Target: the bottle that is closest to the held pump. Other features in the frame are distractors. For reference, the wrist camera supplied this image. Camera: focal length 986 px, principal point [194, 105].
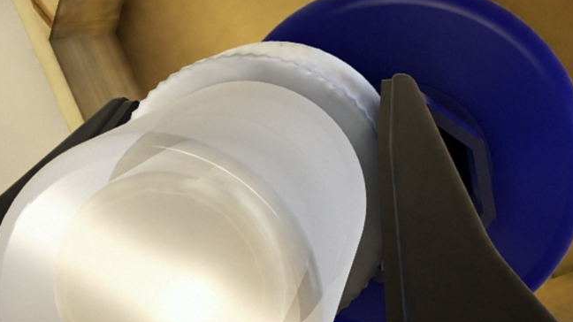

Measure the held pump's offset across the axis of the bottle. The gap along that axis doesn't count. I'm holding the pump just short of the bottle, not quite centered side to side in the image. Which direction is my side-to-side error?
Leftward.

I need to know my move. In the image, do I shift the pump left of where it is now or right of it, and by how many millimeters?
Right of it, 14 mm

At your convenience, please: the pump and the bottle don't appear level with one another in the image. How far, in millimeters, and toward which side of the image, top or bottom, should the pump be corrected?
Toward the bottom, 4 mm

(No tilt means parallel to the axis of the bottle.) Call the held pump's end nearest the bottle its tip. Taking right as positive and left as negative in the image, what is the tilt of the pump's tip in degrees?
3°

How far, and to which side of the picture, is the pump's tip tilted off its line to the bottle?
3° to the right

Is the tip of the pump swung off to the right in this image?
Yes.
